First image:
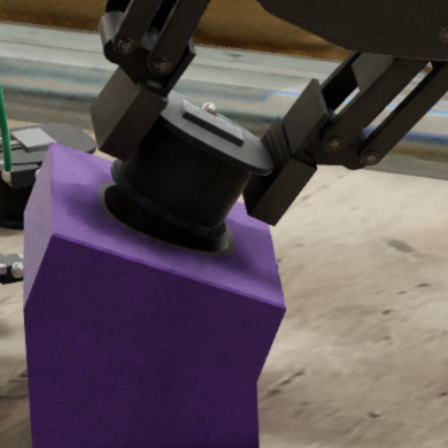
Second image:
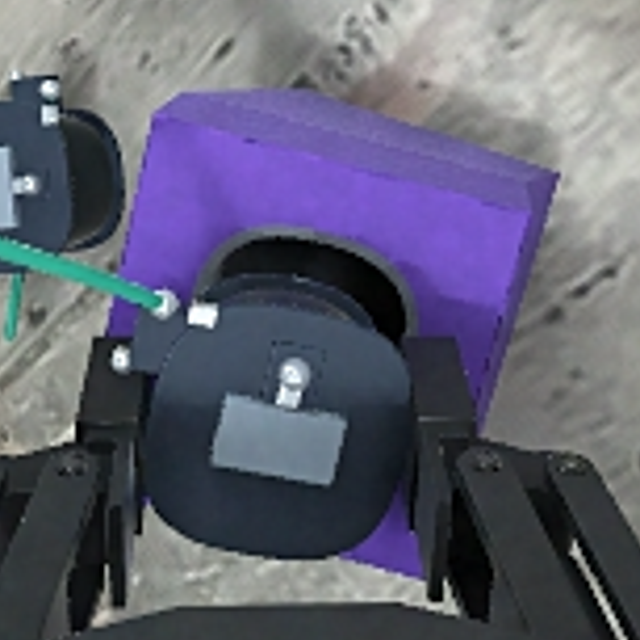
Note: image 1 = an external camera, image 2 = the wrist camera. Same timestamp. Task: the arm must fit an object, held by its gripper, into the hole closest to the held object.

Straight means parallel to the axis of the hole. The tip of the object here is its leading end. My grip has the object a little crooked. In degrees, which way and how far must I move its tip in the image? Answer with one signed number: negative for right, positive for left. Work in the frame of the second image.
-9.0°
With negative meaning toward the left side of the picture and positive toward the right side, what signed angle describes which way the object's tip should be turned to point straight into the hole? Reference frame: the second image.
+9.0°
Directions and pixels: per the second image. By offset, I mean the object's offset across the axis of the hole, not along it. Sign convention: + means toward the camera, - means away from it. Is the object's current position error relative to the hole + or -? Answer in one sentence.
The error is -.
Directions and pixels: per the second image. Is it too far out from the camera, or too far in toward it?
Too far out from the camera, 4.2 mm.
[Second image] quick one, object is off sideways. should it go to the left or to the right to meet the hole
to the right
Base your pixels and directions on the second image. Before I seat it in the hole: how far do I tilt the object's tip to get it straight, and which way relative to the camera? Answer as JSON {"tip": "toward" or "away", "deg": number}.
{"tip": "toward", "deg": 3.7}
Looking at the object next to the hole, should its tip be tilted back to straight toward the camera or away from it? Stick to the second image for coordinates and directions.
Its tip should be tilted back toward the camera.
